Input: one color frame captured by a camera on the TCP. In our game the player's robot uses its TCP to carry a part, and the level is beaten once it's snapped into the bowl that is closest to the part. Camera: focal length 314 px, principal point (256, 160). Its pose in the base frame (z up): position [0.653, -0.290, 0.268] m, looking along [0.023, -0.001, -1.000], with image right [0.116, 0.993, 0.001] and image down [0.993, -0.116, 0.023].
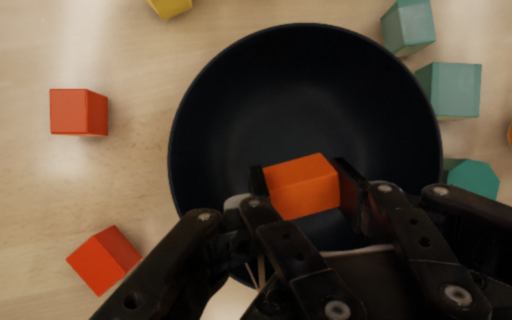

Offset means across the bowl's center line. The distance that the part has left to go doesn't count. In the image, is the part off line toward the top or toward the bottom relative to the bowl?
Toward the bottom

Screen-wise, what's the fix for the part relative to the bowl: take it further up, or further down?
Take it further up on the screen.

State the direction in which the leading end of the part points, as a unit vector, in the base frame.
[-0.32, -0.06, -0.95]

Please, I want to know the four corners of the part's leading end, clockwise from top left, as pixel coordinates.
(253, 169), (320, 151), (326, 182), (262, 200)

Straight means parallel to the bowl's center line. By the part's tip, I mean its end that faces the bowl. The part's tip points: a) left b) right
a

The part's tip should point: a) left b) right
b

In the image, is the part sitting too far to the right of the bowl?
No

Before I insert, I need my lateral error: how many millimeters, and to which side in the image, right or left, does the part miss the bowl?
11.2 mm, left

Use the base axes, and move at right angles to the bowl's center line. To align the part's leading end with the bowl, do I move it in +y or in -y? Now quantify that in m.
+y, 0.0120 m

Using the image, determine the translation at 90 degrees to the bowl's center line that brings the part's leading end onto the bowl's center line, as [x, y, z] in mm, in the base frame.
[-5.9, 12.0, 0.0]

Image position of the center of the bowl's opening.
(305, 162)

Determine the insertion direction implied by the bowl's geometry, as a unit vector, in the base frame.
[0.00, 0.00, -1.00]

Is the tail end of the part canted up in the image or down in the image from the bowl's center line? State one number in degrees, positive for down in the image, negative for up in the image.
18

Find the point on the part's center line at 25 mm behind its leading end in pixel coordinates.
(301, 196)

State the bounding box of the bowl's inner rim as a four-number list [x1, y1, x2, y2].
[170, 26, 439, 295]

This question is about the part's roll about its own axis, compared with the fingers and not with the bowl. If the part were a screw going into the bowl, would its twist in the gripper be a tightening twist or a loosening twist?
It would be a loosening twist of 11 degrees.

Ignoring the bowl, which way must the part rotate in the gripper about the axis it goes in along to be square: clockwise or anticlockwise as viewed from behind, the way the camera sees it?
clockwise

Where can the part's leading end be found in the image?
(290, 176)

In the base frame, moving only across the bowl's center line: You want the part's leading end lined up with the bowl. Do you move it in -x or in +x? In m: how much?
-x, 0.0059 m

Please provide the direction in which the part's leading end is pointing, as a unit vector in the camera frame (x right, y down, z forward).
[-0.10, -0.33, 0.94]

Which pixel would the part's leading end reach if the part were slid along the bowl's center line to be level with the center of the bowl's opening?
(287, 174)

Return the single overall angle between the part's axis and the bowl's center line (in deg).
19°
